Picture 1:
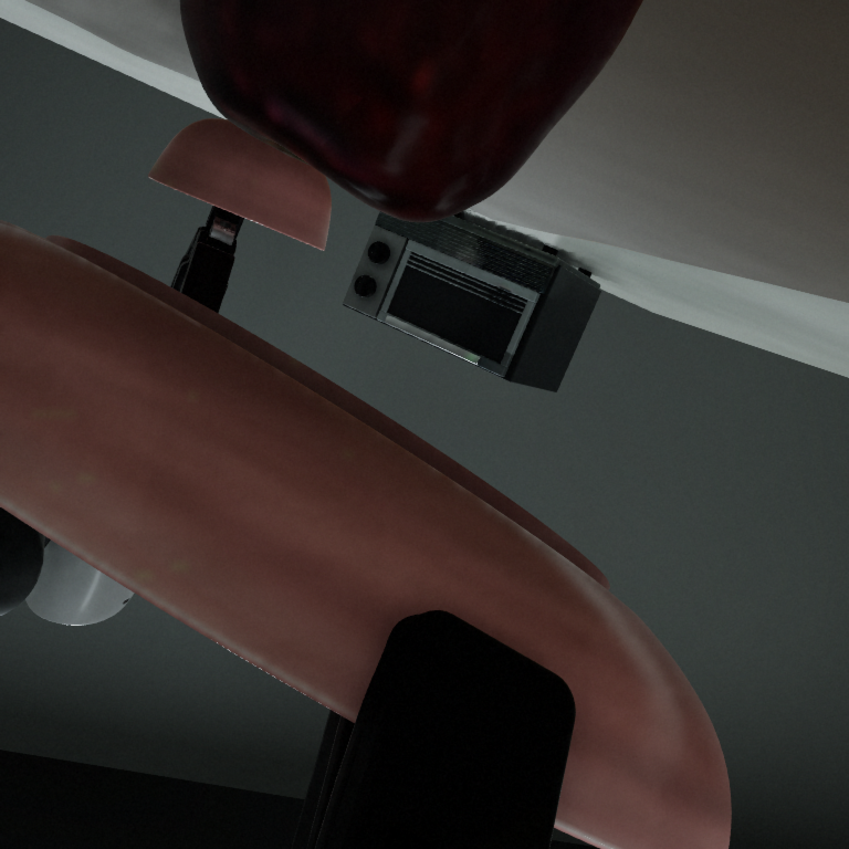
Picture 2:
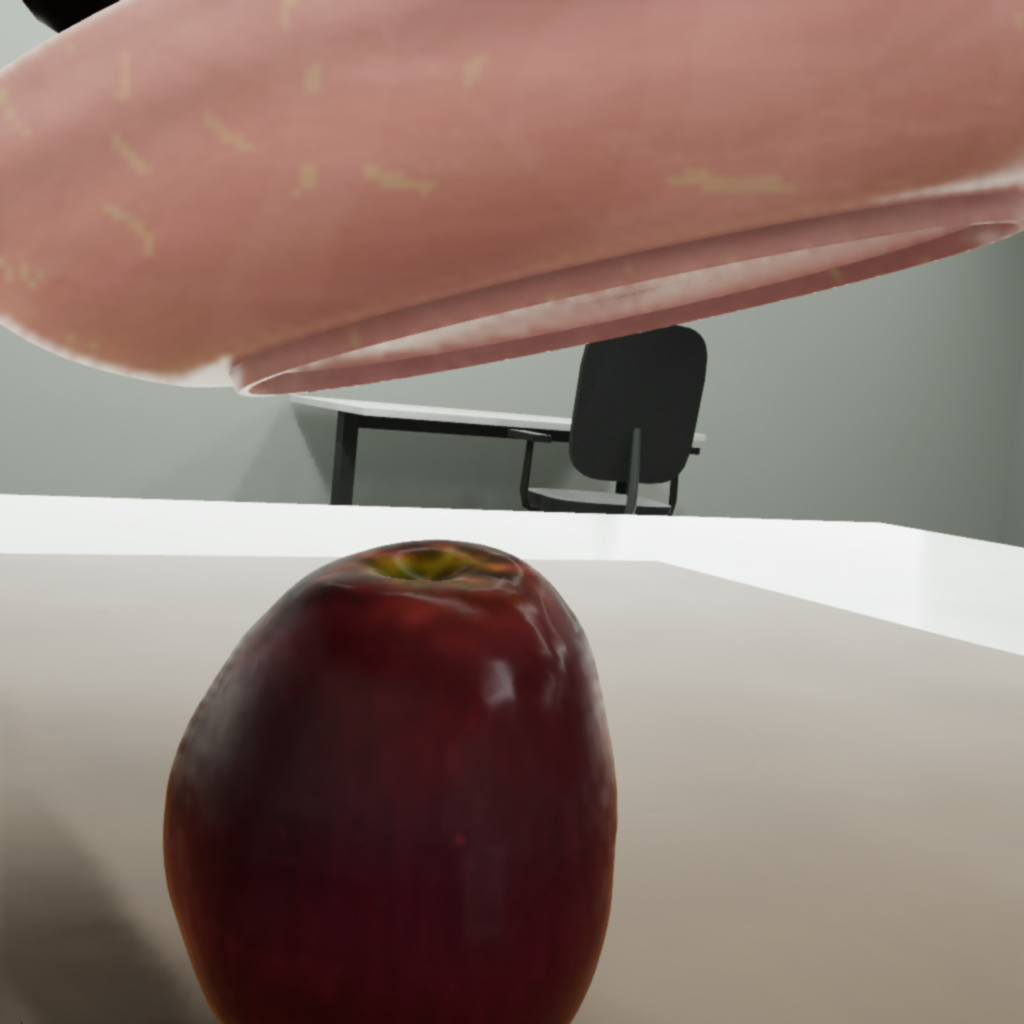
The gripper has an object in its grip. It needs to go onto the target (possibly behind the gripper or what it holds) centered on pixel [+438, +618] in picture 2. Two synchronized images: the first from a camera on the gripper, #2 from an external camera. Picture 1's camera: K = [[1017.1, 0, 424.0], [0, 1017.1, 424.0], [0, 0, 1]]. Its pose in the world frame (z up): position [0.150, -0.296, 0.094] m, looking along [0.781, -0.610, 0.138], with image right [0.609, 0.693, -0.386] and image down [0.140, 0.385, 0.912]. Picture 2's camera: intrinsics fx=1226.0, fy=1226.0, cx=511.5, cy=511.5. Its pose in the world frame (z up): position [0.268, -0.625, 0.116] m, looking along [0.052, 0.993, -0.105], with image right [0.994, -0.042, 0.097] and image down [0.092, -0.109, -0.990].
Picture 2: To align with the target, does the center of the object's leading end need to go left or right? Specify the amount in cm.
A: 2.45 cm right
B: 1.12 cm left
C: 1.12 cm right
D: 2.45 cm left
D
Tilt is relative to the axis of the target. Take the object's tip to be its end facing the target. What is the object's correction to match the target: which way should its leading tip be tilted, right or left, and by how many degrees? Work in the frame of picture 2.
Left, 17.3 degrees
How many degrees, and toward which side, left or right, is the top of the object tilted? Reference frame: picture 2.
17.3 degrees, left
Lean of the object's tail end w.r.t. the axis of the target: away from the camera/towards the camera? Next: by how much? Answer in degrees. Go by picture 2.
Away, 1.3°
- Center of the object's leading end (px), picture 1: (332, 421)
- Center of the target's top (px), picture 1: (349, 126)
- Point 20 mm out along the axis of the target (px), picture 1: (305, 238)
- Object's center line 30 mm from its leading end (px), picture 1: (248, 554)
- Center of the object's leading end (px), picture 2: (621, 319)
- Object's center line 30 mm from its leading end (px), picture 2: (584, 130)
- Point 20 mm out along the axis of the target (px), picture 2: (449, 497)
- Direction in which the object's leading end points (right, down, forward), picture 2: [0.20, 0.98, 0.08]
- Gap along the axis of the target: 5.08 cm
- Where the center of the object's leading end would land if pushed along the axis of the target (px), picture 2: (588, 633)
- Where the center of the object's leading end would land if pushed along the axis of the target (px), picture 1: (433, 173)
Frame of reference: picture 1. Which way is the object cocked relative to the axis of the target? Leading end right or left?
Right
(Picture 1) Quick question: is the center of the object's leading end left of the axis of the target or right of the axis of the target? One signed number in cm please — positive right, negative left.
1.68
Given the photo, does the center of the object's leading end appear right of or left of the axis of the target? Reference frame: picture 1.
Right
